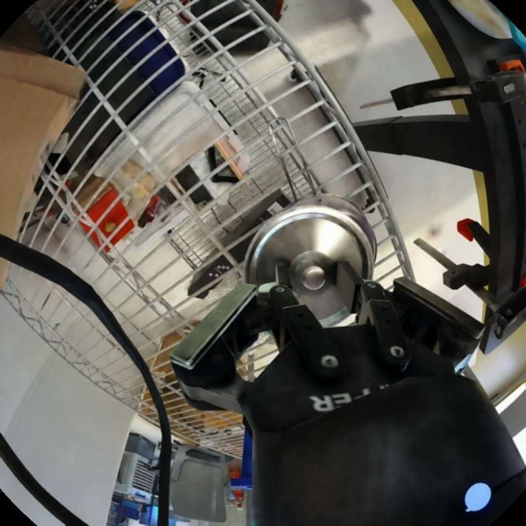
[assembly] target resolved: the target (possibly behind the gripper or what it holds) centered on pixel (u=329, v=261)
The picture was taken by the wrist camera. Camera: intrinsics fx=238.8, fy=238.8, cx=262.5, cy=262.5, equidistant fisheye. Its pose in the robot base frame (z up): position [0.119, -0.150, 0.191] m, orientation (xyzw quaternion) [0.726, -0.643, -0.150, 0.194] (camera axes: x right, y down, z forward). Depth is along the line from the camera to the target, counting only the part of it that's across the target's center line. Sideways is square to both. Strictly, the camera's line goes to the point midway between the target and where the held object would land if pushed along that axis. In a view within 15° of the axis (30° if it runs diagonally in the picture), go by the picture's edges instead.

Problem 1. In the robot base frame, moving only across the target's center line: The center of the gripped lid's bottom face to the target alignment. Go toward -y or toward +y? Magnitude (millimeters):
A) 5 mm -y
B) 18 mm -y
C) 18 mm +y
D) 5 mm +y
B
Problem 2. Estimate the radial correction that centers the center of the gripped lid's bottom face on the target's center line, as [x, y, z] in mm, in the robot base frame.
[4.9, -17.5, 0.0]
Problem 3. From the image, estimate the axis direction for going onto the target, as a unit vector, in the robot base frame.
[0.00, 0.00, -1.00]
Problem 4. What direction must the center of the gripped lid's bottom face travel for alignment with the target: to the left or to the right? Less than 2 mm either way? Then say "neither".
right
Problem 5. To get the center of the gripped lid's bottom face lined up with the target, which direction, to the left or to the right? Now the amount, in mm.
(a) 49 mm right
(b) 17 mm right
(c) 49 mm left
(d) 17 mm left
b
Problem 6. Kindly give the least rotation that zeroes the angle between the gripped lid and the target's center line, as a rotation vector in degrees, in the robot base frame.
[4, -12, 0]
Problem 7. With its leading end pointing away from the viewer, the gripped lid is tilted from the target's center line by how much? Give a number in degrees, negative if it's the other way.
+12
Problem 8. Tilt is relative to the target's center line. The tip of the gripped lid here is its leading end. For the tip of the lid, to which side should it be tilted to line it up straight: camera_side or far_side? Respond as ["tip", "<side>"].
["tip", "camera_side"]
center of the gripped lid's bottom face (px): (310, 273)
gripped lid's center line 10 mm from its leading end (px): (313, 277)
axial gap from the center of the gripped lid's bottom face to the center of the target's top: 13 mm
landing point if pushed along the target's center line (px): (307, 264)
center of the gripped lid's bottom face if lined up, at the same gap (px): (334, 269)
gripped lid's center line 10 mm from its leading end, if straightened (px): (313, 280)
